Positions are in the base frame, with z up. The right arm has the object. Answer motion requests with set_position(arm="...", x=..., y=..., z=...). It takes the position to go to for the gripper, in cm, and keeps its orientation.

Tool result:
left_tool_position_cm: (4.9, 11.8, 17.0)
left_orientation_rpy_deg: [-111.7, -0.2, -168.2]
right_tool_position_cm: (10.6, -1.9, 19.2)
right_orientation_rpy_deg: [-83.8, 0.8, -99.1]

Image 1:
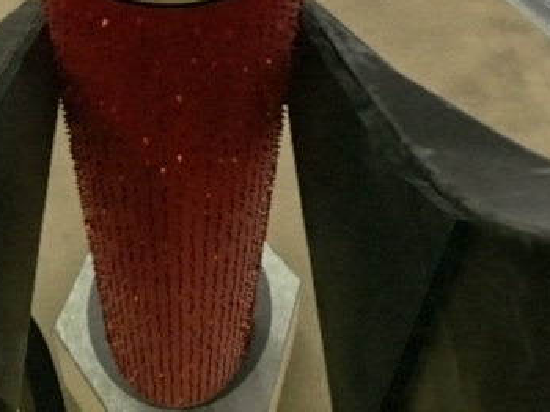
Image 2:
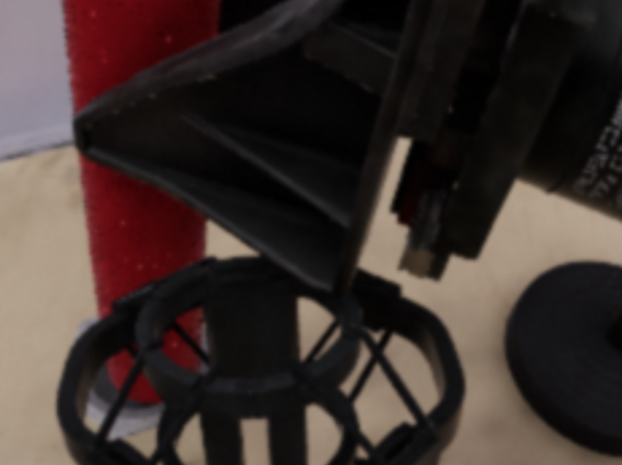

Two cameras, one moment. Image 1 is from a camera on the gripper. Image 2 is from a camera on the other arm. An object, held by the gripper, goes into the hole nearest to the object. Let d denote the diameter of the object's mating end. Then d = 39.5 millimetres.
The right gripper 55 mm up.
set_position(arm="right", x=10.6, y=-1.9, z=24.7)
